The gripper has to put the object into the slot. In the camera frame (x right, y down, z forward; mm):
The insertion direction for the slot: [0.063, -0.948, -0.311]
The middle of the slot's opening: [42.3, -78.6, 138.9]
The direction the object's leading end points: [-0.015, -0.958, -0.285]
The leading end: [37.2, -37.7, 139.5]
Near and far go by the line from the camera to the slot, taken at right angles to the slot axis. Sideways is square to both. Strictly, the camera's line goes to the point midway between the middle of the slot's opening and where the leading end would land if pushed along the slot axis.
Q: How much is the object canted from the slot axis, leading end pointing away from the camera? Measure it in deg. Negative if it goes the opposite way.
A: 0

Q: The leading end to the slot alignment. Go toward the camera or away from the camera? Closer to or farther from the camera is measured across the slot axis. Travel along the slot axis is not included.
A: Away

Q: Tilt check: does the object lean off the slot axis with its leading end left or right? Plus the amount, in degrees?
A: Left, 5 degrees

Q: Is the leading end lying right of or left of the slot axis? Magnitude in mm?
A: Right, 1 mm
